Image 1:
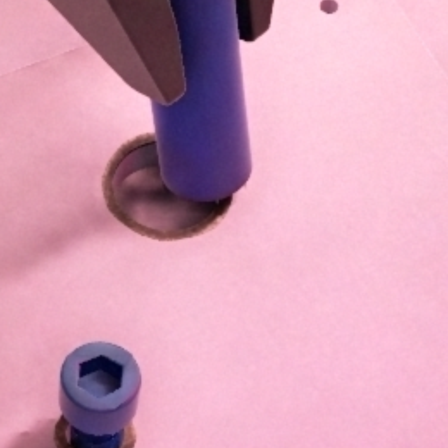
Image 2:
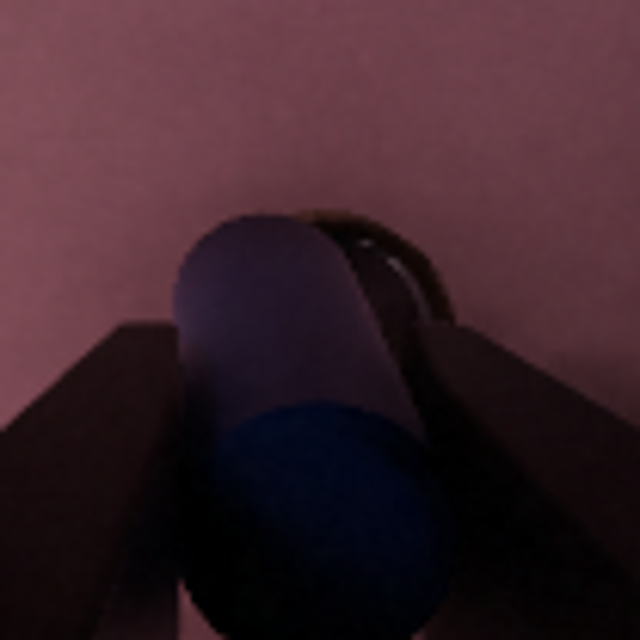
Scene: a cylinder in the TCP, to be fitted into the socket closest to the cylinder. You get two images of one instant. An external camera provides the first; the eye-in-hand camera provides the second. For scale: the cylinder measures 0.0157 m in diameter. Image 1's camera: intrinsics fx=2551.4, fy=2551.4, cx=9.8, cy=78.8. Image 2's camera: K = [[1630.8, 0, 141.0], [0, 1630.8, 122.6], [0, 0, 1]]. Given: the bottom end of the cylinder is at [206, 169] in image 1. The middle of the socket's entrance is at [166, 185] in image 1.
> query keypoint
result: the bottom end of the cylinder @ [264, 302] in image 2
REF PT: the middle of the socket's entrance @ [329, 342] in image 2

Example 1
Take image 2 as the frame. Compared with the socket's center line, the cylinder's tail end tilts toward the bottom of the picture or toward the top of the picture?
Down

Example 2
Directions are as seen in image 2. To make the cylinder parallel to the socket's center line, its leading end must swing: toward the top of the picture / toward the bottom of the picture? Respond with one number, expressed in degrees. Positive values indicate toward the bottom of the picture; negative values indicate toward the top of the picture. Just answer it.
+13

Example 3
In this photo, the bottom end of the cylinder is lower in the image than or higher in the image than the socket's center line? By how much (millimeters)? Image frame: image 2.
Higher, 3.6 mm

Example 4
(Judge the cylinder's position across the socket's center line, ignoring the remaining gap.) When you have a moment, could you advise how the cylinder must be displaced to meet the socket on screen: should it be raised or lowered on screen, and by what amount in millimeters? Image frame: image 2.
Lowered, 3.6 mm
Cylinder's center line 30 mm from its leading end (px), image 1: [190, 44]
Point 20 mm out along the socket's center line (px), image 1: [174, 119]
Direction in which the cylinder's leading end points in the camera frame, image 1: [0.14, 0.70, 0.70]
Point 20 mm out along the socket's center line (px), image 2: [354, 360]
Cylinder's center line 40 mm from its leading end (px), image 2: [304, 479]
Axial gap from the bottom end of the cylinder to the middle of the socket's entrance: 3.3 mm
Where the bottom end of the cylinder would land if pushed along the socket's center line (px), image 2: [262, 300]
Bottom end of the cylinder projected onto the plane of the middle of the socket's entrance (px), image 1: [205, 179]

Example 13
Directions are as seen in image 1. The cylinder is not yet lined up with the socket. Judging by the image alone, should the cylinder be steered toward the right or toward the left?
Toward the left

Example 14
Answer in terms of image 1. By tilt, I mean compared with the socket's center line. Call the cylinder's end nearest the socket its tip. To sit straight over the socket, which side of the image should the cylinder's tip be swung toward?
Left
